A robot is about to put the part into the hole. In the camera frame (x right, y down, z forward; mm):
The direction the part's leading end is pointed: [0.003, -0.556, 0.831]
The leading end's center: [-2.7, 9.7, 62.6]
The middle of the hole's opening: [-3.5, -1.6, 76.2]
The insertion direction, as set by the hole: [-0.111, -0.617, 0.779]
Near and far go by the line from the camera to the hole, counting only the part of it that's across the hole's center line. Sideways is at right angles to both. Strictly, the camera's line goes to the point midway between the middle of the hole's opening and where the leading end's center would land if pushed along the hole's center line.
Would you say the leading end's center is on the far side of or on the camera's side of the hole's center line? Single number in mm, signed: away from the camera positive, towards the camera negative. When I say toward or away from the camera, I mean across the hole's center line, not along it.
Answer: 0
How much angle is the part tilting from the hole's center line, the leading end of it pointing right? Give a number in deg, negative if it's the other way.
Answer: 6
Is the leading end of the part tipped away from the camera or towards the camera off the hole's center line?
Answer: Away
